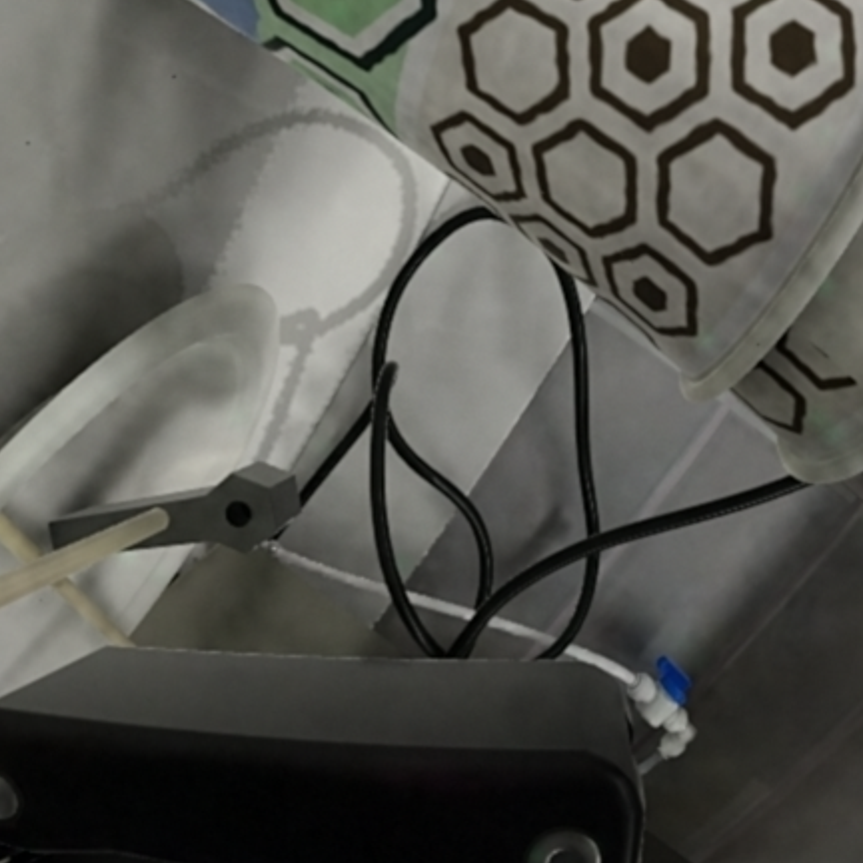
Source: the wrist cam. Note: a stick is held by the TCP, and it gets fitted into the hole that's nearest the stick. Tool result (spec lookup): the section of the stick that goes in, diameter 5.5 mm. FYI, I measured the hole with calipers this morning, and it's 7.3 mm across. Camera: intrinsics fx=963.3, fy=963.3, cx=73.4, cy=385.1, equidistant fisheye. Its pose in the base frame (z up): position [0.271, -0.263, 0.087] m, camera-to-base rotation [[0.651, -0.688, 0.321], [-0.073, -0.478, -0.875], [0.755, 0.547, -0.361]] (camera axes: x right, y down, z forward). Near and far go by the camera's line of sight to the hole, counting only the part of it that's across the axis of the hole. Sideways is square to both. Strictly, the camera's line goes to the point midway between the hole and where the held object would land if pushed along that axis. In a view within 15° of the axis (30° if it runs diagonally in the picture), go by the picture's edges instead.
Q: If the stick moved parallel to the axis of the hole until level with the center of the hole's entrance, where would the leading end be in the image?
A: (197, 501)

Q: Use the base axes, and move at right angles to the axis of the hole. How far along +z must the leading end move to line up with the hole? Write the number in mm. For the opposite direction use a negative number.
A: +11.2

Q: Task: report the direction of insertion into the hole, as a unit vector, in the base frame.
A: [0.61, -0.79, 0.00]

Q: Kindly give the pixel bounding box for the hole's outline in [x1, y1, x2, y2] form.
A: [225, 500, 251, 527]

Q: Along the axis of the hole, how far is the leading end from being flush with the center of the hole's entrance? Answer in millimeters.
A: 28.1 mm

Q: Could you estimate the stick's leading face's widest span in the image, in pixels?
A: 22 px

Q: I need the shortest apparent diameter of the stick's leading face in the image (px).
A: 20 px

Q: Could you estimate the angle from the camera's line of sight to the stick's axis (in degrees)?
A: 25°

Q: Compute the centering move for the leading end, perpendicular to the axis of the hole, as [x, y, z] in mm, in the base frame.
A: [3.1, 2.4, 11.2]

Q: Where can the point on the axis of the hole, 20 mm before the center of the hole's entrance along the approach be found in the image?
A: (214, 527)

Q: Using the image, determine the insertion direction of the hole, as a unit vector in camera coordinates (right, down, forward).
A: [0.46, -0.04, 0.89]

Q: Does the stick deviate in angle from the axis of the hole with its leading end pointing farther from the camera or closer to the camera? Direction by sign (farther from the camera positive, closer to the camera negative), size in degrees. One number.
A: 0

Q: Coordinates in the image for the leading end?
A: (159, 518)

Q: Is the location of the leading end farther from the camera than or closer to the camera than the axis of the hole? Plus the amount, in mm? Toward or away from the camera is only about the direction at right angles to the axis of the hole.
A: farther, 8.9 mm

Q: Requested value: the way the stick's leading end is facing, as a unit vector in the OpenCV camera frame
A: [0.46, -0.05, 0.89]
